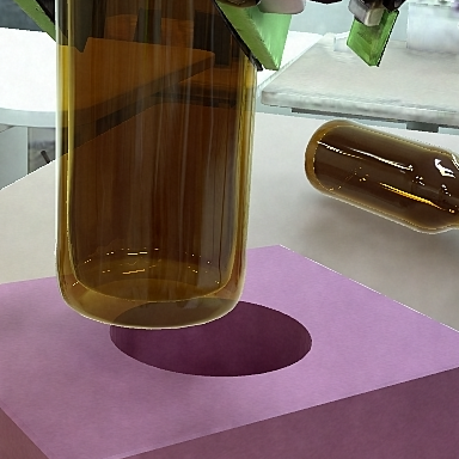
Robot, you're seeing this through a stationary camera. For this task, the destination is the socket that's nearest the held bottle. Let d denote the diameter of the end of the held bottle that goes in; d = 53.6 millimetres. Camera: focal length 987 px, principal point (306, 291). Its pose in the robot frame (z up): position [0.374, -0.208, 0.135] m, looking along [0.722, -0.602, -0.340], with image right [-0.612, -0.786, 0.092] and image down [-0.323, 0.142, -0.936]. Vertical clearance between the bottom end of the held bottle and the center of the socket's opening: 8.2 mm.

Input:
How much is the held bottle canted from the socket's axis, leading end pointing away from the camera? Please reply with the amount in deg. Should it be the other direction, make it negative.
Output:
-1

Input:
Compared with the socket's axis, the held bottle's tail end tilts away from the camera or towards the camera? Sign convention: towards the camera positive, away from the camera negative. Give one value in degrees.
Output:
-1

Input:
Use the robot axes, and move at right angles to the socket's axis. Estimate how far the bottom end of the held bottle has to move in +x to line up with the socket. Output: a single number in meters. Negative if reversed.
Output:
-0.011

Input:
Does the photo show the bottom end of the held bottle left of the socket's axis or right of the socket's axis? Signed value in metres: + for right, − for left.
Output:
-0.018

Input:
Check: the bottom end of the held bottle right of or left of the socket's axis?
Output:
left

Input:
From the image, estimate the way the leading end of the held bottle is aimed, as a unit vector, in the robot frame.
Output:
[-0.02, 0.00, -1.00]

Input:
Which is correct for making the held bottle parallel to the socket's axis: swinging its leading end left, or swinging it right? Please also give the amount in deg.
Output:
left, 1 degree

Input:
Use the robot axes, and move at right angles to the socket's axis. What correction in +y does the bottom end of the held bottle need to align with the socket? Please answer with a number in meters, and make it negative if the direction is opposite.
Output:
-0.014

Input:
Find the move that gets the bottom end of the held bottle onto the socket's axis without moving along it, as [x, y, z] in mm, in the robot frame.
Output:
[-11.2, -14.1, 0.0]

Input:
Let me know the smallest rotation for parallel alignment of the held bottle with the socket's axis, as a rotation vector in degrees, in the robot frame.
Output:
[0, -1, 0]
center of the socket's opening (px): (211, 333)
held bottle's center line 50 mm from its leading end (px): (156, 127)
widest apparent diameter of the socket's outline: 202 px
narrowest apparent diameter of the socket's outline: 78 px
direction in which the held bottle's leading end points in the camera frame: [-0.08, 0.94, 0.33]
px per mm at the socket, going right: 3.5
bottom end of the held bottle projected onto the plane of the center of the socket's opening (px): (150, 327)
